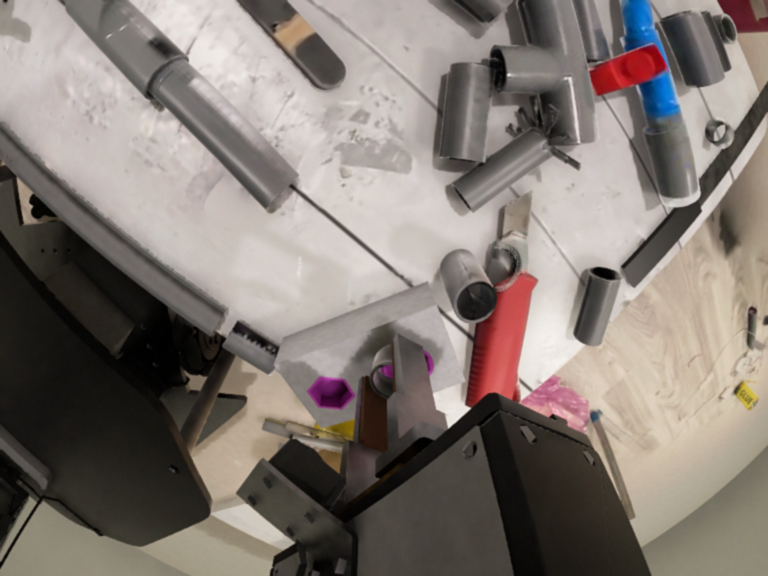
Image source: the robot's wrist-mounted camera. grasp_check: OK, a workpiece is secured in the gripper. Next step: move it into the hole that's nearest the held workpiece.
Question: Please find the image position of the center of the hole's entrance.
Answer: (407, 368)

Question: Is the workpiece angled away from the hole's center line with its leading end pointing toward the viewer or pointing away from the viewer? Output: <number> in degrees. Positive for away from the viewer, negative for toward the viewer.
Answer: 5.2

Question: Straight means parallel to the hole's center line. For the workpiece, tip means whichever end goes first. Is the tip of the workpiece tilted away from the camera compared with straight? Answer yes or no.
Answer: yes

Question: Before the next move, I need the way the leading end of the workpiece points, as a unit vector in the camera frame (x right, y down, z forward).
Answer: [0.16, -0.37, 0.91]

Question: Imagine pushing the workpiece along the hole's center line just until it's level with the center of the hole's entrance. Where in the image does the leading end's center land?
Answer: (394, 348)

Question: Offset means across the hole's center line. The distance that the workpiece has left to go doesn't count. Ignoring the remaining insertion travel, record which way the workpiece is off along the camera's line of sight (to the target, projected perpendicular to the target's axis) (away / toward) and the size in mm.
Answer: Toward, 16.5 mm

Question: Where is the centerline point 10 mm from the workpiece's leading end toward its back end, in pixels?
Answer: (394, 373)

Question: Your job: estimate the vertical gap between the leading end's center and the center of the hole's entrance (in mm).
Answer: 14.6 mm

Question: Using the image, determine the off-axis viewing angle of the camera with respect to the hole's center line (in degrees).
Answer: 38.9°

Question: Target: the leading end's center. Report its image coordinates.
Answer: (396, 363)

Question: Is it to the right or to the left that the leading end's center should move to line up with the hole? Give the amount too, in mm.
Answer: Right, 5.5 mm
